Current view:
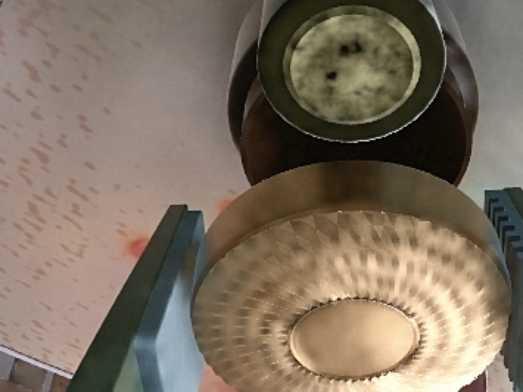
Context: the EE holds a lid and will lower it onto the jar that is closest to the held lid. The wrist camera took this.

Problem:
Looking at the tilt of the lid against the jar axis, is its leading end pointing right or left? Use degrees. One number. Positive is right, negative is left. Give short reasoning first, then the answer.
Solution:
Leading end at (350, 281)
10 mm back along its center line: (352, 324)
If it were straight, that would be at (352, 324)
The difference has a component of 0.3 px left
At about 5.93 px/mm, that's 0.3 / 5.93 = 0.1 mm
Its tail end leans asin(0.1 / 10) = 1° that way, so its leading end points right
Answer: 1
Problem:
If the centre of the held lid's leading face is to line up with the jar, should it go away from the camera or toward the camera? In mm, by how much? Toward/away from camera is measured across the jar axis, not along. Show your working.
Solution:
Leading end at (350, 281), jar at (357, 152)
Gap along the axis ≈ 27.5 mm
Pushed straight on, it lands at (344, 184)
Its miss has a component of 31.6 px away from the camera
Scale that way ≈ 3.91 px/mm
Offset = 31.6 / 3.91 = 8.1 mm
Answer: toward, 8.1 mm
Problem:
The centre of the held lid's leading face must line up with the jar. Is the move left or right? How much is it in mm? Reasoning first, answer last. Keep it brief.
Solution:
Leading end at (350, 281), jar at (357, 152)
Gap along the axis ≈ 27.5 mm
Pushed straight on, it lands at (344, 184)
Its miss has a component of 15.1 px left
Scale that way ≈ 4.95 px/mm
Offset = 15.1 / 4.95 = 3.1 mm
Answer: right, 3.1 mm
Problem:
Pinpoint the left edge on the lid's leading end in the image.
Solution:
(198, 290)
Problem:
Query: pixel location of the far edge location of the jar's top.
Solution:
(362, 238)
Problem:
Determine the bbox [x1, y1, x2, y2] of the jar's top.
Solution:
[240, 50, 472, 238]
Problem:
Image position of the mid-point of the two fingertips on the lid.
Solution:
(348, 255)
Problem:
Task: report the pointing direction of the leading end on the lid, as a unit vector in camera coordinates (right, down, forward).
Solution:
[-0.05, -0.61, 0.79]
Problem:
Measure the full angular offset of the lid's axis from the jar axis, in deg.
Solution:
0°
